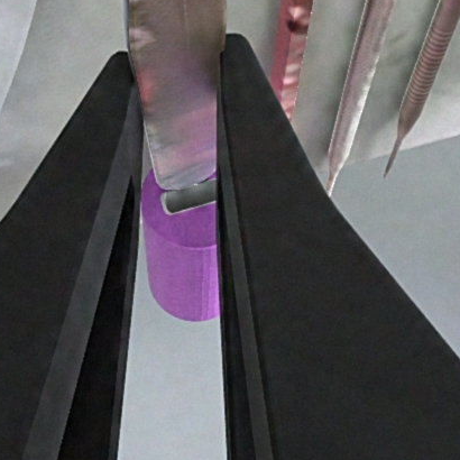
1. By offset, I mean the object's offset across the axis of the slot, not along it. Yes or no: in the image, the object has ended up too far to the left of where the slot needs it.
Yes
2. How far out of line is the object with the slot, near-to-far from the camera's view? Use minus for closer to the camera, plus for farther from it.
-4 mm
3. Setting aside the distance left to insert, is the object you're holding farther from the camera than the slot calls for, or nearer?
Nearer
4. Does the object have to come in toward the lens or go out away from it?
out
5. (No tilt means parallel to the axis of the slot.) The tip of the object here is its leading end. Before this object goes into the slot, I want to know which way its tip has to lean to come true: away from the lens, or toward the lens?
Toward the lens
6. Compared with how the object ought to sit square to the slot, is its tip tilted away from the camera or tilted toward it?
Away from the camera
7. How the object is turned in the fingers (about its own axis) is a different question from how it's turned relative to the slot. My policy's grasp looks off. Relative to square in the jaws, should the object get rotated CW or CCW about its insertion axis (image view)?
CW
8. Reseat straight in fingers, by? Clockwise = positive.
+18.4°
